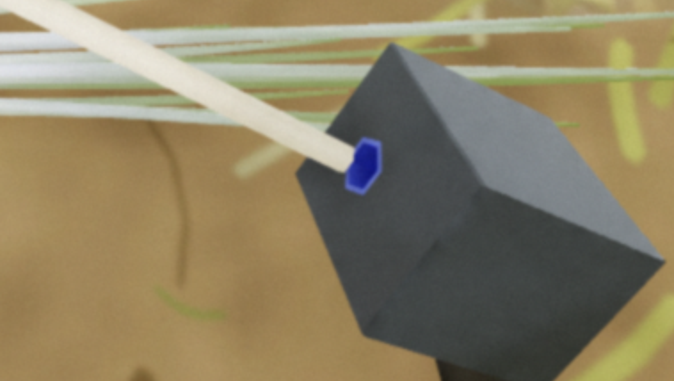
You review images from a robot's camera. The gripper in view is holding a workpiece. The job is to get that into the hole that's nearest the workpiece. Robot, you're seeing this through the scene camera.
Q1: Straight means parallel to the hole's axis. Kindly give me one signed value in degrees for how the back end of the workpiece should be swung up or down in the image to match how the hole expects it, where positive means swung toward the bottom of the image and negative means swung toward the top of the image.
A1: +4°
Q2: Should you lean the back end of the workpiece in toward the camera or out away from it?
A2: toward
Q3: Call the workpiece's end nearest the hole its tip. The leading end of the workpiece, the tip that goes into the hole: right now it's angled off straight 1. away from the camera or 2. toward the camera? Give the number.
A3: 2
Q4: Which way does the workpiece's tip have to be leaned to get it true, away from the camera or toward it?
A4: Away
